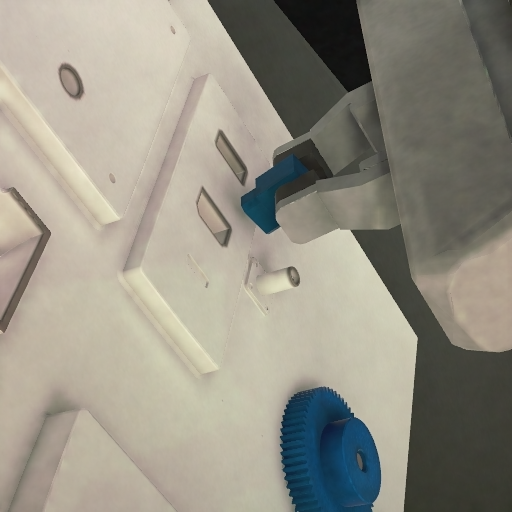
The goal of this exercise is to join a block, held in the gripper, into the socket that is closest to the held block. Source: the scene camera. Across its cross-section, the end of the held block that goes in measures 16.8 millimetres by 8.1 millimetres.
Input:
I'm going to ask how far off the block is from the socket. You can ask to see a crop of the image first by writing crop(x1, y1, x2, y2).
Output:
crop(170, 170, 300, 300)
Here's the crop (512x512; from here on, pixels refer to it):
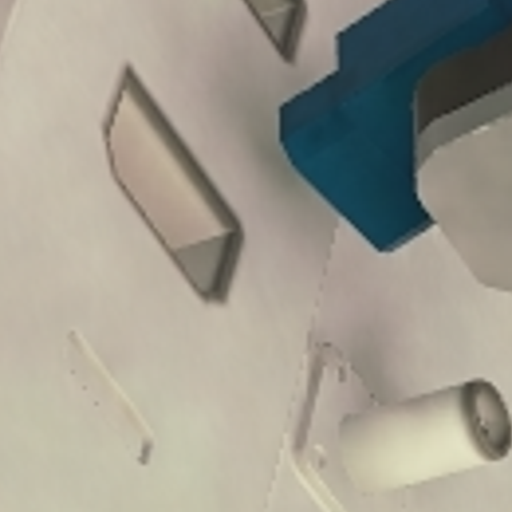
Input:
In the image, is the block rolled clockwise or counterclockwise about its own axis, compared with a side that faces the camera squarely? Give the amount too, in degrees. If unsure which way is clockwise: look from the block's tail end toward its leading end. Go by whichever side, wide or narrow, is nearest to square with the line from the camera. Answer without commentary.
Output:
29.5 deg counterclockwise
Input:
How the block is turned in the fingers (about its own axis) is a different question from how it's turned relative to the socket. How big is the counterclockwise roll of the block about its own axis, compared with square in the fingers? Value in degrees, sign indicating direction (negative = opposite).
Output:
0.0
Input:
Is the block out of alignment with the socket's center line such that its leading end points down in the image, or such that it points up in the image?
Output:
Down
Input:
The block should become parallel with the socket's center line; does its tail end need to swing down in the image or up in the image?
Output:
Down
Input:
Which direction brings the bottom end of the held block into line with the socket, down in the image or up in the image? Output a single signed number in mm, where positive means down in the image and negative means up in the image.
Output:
-4.2
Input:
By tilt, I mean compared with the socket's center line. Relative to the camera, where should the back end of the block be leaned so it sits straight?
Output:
Toward the camera
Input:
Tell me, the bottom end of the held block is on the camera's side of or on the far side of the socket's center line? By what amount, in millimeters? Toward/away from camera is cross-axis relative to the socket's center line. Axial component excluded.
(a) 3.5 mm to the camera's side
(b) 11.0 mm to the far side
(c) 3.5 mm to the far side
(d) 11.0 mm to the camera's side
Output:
b
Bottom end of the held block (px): (335, 186)
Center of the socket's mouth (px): (172, 193)
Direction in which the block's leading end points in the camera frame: [-0.78, 0.50, 0.38]
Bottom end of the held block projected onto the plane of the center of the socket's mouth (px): (236, 219)
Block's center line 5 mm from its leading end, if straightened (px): (381, 171)
